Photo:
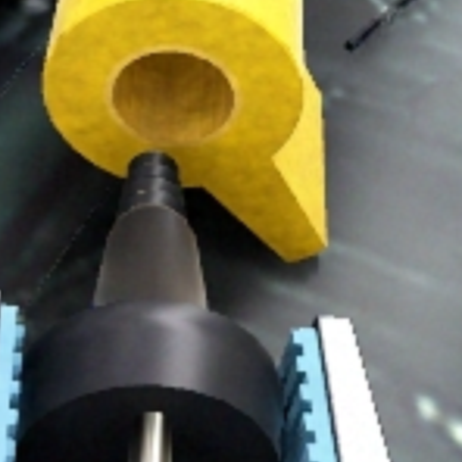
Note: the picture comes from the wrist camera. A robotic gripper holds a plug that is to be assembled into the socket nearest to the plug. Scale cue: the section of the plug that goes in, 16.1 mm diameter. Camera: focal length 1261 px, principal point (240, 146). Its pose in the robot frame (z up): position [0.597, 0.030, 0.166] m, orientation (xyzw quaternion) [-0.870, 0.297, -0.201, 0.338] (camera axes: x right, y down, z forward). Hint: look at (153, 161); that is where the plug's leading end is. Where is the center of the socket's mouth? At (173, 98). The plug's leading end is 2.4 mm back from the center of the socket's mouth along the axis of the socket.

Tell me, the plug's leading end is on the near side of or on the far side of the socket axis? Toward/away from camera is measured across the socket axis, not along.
far side
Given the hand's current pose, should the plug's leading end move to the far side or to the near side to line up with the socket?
near side
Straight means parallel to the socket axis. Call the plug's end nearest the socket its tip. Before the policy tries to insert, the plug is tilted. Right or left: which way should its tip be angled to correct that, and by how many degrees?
Right, 3 degrees
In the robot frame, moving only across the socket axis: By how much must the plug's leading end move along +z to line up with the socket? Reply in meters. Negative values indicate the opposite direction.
0.012
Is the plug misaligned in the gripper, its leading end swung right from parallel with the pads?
yes
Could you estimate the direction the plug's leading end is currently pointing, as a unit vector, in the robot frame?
[0.64, 0.75, -0.17]
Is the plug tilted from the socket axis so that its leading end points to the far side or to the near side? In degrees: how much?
far side, 10 degrees
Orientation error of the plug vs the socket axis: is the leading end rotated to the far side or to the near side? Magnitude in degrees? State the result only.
far side, 10 degrees
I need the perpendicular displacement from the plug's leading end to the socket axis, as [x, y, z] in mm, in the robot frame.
[1.2, -1.1, 11.9]
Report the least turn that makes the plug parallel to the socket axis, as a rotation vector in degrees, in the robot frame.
[7, -7, -2]
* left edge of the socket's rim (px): (111, 92)
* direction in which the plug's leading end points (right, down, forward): [-0.04, -0.57, 0.82]
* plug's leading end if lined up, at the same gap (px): (172, 108)
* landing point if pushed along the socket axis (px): (154, 151)
